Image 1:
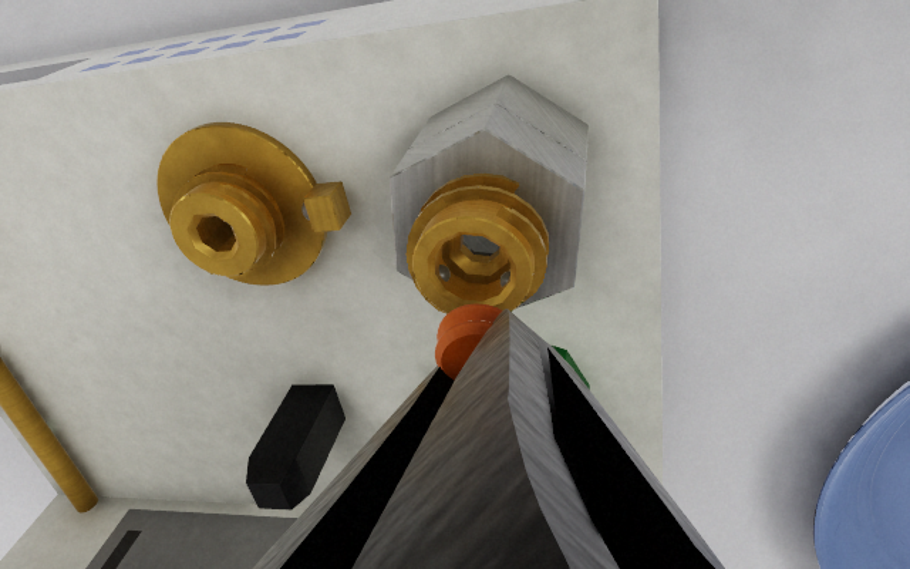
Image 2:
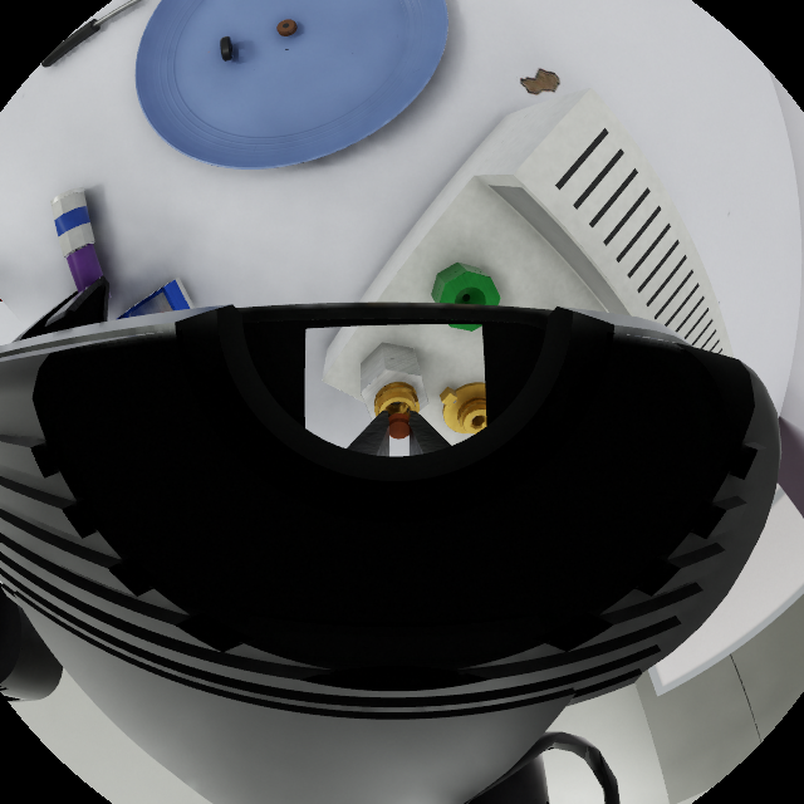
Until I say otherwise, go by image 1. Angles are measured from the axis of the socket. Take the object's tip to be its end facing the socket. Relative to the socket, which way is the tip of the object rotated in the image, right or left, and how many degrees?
Left, 7.9 degrees

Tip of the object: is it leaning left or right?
Left.

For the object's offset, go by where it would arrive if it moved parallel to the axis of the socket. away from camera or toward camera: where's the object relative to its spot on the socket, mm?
away from camera, 1.5 mm

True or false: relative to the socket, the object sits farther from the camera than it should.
True

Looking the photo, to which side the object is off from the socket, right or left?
Right

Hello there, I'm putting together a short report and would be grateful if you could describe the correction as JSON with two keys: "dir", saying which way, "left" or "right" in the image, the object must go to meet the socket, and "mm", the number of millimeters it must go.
{"dir": "left", "mm": 3.7}

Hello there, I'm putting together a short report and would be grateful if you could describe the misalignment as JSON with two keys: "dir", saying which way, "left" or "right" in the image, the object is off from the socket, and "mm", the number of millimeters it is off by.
{"dir": "right", "mm": 3.7}
